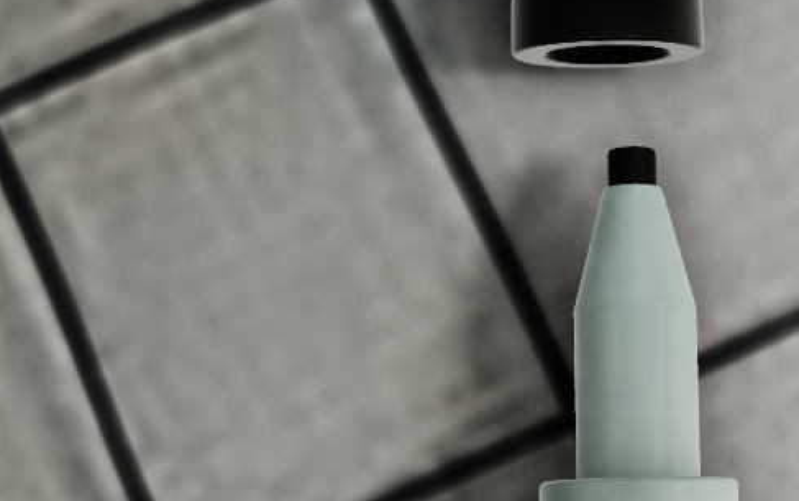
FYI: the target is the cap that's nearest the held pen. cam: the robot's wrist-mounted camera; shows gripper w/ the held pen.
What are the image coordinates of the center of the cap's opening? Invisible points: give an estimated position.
(607, 54)

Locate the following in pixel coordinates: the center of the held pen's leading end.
(631, 151)

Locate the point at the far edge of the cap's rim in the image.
(608, 63)

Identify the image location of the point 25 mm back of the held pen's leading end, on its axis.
(638, 454)

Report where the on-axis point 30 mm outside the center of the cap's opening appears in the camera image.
(615, 418)

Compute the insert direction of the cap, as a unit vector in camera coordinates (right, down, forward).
[-0.02, -1.00, 0.00]

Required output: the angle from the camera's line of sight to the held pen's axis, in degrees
78°

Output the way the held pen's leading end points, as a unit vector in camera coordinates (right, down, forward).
[-0.02, -0.99, 0.11]

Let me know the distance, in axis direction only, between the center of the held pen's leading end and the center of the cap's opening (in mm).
8.0 mm

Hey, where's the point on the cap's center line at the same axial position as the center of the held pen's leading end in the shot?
(609, 151)

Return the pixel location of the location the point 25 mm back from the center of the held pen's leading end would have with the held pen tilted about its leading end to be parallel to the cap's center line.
(638, 454)

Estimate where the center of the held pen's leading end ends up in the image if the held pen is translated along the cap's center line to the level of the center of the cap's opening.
(629, 54)

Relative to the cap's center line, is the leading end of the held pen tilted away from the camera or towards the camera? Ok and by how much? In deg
Away, 7°
